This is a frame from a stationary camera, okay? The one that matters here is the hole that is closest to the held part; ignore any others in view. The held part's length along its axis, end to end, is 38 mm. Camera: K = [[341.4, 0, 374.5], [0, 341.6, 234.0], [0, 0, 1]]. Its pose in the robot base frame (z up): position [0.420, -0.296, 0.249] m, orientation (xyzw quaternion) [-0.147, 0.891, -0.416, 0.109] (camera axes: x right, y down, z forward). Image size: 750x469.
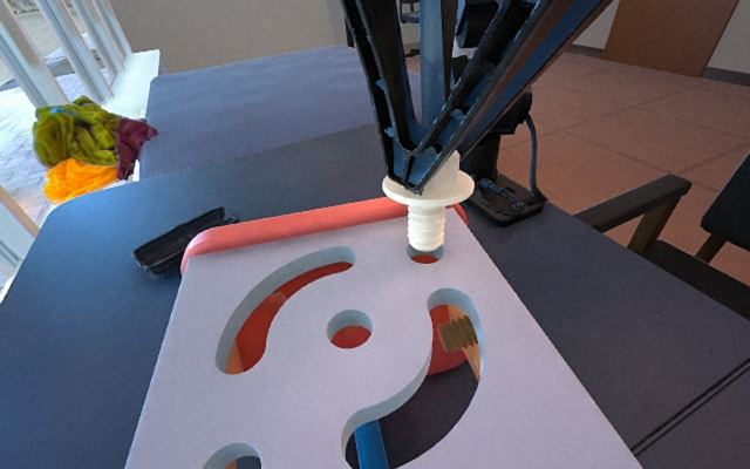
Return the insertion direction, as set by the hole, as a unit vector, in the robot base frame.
[0.00, 0.00, -1.00]
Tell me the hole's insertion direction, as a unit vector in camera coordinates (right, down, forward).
[0.07, 0.77, 0.63]
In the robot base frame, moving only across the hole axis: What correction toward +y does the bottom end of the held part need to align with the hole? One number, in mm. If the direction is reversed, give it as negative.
-0.7
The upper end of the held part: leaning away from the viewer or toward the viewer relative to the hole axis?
away
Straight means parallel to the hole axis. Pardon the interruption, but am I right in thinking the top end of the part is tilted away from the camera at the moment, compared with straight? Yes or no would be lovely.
Yes
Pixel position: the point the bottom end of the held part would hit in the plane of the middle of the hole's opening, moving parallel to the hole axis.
(425, 251)
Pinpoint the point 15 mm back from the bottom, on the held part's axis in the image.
(426, 211)
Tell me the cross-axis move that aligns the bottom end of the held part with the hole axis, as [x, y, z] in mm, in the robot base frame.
[0.2, -0.7, 0.0]
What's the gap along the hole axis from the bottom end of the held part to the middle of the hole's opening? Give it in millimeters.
4.0 mm
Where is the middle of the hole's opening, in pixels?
(425, 250)
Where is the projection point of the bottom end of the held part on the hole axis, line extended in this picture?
(425, 243)
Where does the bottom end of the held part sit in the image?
(425, 244)
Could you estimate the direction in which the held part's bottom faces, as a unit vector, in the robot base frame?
[-0.02, 0.14, -0.99]
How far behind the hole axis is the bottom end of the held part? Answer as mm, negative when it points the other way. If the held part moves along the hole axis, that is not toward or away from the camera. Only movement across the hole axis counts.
-0.7
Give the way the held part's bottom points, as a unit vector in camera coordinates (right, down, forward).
[0.05, 0.85, 0.52]
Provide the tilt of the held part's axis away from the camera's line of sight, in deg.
57
